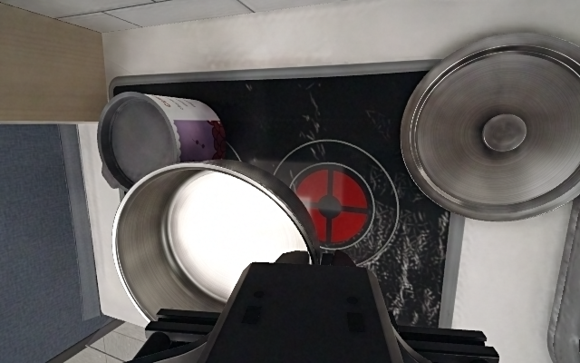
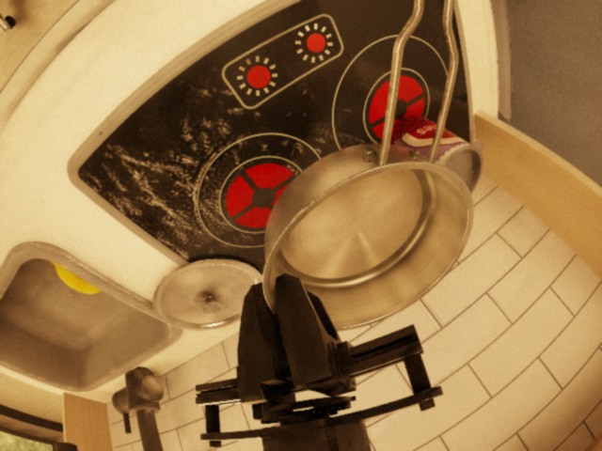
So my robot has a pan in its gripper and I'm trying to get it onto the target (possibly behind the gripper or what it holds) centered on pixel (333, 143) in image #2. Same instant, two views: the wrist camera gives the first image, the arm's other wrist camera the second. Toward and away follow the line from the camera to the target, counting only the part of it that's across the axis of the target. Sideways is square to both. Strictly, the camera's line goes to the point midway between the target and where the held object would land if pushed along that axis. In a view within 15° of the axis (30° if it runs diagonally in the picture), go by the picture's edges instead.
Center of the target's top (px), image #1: (253, 205)
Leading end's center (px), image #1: (236, 241)
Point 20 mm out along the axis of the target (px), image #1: (239, 212)
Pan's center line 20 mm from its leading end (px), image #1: (218, 262)
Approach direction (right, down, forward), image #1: [0.35, -0.18, 0.92]
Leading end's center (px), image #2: (355, 225)
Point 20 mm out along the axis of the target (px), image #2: (348, 156)
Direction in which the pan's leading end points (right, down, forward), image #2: [-0.23, -0.62, 0.75]
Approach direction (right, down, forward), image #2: [-0.38, -0.61, 0.69]
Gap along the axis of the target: 65.4 mm
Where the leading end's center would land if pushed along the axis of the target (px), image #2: (303, 163)
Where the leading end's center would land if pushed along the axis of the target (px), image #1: (282, 208)

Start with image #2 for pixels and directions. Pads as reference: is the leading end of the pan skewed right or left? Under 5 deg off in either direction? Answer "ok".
Left

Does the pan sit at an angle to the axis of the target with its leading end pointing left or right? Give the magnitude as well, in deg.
5.4 deg right

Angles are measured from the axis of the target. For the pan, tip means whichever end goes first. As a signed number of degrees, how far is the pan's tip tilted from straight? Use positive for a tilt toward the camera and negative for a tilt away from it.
-7.5°

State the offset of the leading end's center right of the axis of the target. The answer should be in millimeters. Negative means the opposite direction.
-23.2

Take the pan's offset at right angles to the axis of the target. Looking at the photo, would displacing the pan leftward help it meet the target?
No

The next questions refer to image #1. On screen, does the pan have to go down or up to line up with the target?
Up

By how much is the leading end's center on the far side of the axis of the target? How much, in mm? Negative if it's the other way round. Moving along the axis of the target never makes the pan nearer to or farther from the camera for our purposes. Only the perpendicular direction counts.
-19.8

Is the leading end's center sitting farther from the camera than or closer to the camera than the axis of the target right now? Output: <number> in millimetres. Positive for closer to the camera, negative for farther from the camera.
19.8
